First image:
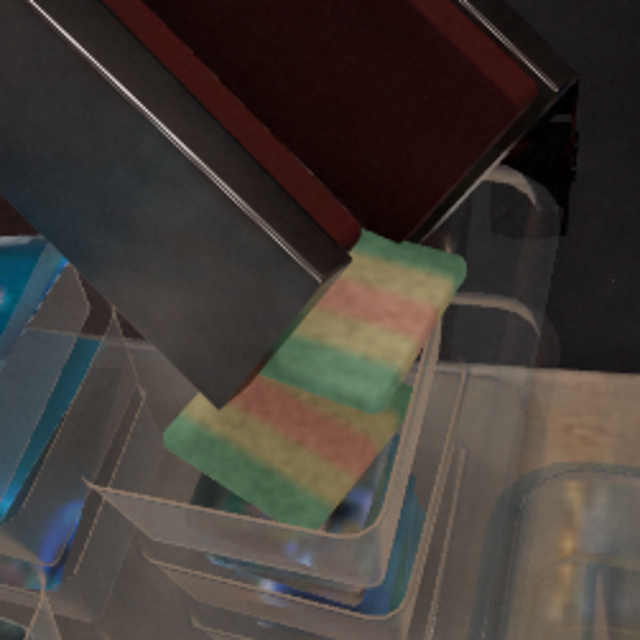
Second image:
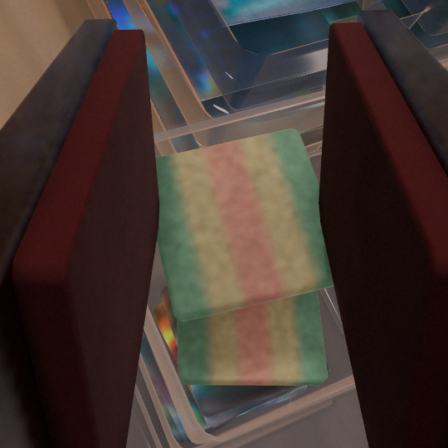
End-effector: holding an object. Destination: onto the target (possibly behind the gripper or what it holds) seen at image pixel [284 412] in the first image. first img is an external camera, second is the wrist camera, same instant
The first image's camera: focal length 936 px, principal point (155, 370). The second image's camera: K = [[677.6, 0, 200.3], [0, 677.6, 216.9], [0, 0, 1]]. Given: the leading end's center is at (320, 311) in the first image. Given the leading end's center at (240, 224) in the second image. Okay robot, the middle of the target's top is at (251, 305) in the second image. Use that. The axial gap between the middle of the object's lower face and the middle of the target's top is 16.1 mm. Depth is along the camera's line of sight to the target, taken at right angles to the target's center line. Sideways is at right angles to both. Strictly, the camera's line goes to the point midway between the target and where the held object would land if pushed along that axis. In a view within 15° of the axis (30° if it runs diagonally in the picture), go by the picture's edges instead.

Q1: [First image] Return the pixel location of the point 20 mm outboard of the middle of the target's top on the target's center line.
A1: (245, 302)
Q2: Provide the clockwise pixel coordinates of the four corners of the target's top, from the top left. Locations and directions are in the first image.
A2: (266, 310), (421, 387), (305, 534), (155, 436)
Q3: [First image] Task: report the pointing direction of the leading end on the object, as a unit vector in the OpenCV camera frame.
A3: [0.13, 0.68, 0.72]
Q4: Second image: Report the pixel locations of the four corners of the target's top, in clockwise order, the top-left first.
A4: (176, 233), (313, 238), (331, 382), (179, 381)
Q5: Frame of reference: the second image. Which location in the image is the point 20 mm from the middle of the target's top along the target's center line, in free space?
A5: (290, 246)
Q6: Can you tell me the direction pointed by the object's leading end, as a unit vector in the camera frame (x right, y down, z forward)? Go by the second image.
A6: [0.04, 0.48, 0.88]
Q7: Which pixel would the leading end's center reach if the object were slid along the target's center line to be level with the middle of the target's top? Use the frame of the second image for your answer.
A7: (216, 274)
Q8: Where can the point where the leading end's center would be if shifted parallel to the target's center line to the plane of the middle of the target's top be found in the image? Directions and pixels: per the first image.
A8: (342, 400)
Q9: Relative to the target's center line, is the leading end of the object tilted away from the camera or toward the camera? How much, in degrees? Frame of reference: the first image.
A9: Toward, 6°
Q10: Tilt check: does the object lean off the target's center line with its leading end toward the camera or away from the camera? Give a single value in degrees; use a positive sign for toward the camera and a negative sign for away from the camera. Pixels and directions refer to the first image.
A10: 6
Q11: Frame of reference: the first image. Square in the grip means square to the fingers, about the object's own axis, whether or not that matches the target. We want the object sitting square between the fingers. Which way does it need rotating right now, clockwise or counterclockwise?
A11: It needs rotating clockwise, by 13°.
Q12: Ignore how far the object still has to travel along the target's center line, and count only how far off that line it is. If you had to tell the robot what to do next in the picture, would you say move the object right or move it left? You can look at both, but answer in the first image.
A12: I'd say move it left.
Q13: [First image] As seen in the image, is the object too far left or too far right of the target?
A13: Too far right
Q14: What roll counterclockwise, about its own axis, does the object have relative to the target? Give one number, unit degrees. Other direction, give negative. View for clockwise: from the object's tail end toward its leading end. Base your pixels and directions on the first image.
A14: 11
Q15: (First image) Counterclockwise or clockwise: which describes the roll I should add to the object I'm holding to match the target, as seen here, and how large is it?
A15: Clockwise, 11°.
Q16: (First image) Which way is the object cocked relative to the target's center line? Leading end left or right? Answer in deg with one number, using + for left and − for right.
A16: 10
